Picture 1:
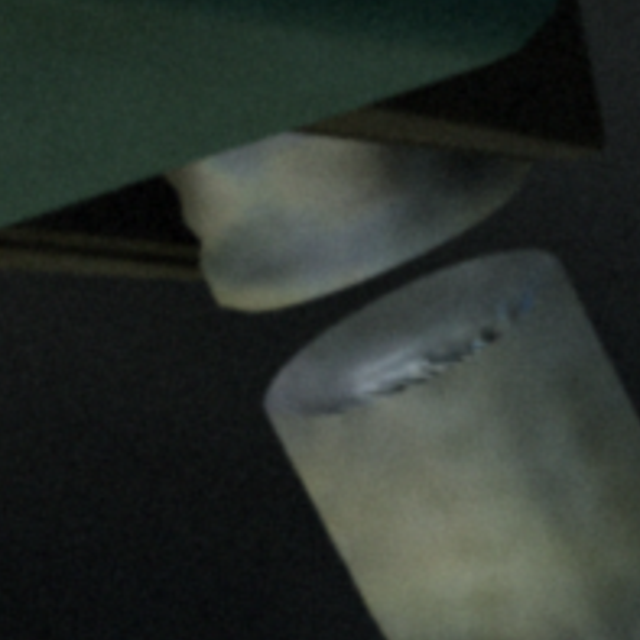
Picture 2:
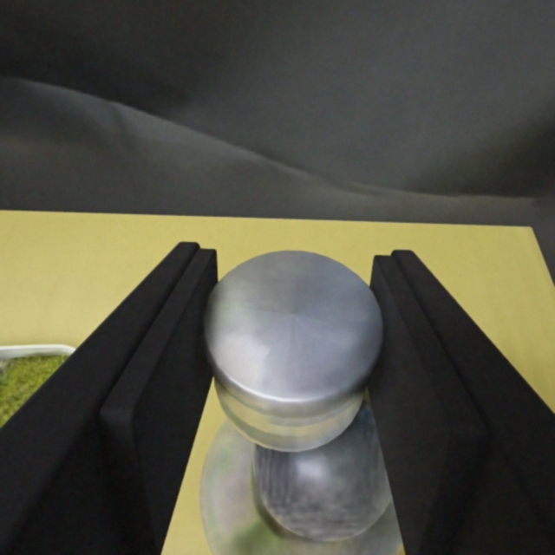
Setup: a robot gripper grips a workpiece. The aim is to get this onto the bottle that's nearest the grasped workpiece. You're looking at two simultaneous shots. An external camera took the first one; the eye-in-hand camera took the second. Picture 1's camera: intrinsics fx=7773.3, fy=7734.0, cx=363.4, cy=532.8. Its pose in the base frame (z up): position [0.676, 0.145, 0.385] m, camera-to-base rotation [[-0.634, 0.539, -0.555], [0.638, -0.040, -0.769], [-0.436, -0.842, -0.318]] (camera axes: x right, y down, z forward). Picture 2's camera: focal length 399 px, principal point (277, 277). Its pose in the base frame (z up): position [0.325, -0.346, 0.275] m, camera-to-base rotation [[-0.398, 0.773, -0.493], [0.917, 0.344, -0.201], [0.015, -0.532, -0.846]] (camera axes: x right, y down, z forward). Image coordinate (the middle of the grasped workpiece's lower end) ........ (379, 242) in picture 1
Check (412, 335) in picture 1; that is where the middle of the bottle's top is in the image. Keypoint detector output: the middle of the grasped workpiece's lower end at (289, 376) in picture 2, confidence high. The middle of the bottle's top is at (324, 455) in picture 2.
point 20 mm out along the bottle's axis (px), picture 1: (305, 127)
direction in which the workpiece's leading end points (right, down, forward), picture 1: [0.41, 0.89, 0.21]
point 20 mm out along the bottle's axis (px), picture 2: (340, 433)
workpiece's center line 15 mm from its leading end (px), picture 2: (291, 338)
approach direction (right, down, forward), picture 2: [-0.01, 0.53, 0.85]
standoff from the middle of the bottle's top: 3.8 mm
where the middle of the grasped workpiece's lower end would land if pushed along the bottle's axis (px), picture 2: (288, 382)
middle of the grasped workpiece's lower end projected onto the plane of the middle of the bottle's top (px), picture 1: (399, 281)
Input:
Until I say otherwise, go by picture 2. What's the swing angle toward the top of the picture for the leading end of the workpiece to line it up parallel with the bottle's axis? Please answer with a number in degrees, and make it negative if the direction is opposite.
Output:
7
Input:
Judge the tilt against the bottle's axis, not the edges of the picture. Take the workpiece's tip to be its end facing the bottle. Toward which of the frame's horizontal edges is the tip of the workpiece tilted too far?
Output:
Toward the bottom edge
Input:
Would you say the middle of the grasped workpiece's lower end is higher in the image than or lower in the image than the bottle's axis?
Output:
higher
